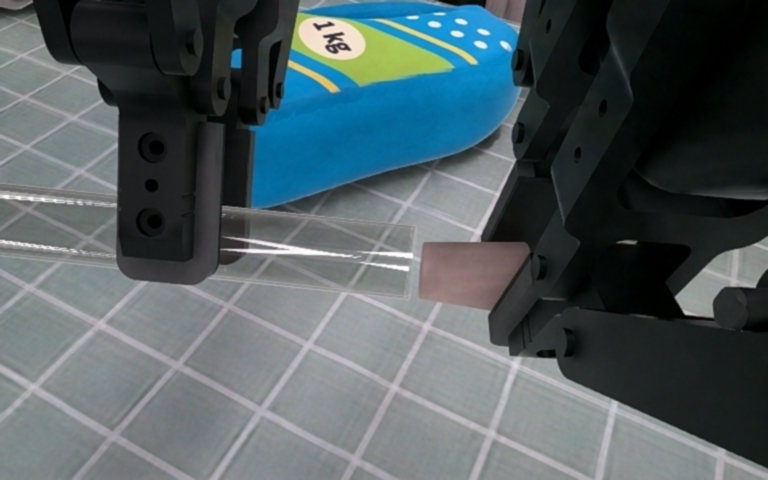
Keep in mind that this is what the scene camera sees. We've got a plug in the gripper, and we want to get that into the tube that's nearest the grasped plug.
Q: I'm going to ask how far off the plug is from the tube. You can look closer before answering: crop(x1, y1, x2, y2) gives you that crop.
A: crop(350, 210, 510, 370)
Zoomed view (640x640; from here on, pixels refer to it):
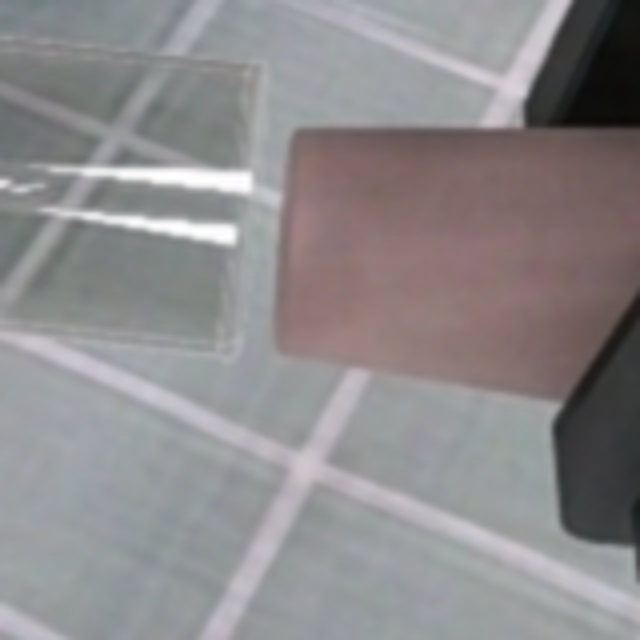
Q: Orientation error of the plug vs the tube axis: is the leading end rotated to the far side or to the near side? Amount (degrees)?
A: Far side, 0.4 deg
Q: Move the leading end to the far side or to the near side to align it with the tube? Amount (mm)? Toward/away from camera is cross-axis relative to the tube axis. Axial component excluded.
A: Unclear from this view: somewhere between 27 mm to the near side and 3 mm to the far side. I'd look again from closer, or from another side.
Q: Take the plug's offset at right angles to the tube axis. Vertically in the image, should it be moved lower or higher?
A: Higher
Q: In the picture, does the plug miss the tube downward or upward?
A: It misses downward in the picture.
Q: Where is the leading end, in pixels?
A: [282, 240]
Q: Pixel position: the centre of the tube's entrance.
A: [252, 211]
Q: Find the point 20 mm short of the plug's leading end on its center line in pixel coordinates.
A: [580, 265]
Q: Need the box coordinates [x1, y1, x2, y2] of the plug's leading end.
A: [272, 125, 292, 356]
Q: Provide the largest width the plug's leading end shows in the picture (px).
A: 232 px
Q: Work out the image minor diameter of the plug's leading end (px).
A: 10 px
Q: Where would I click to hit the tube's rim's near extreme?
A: [256, 211]
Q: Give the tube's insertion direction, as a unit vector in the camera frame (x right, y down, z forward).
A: [-0.99, -0.10, 0.02]
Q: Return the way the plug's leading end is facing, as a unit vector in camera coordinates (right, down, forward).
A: [-1.00, -0.08, 0.03]
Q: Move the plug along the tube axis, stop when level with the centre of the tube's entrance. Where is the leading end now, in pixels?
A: [245, 236]
